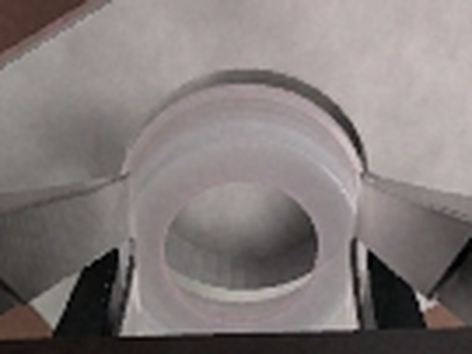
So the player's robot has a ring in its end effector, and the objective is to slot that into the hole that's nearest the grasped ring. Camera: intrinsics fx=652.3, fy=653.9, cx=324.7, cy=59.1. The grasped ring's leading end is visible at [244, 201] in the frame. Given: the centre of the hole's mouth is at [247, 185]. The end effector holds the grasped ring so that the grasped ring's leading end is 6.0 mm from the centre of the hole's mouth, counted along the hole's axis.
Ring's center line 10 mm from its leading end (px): [243, 228]
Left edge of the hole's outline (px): [121, 179]
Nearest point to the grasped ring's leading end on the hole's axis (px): [246, 201]
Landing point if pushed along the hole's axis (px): [245, 185]
